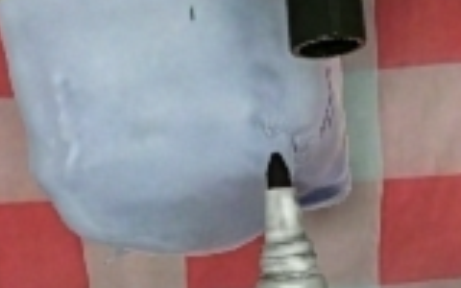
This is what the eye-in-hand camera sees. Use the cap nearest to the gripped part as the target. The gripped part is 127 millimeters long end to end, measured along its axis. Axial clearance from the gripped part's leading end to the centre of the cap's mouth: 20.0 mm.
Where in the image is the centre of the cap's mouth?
(328, 48)
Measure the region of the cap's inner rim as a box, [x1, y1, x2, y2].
[298, 38, 358, 56]
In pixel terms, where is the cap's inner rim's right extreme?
(358, 44)
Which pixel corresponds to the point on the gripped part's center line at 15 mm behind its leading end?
(284, 224)
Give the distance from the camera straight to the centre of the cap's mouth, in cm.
18.3 cm
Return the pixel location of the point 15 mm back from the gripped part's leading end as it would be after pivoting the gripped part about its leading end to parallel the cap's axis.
(283, 224)
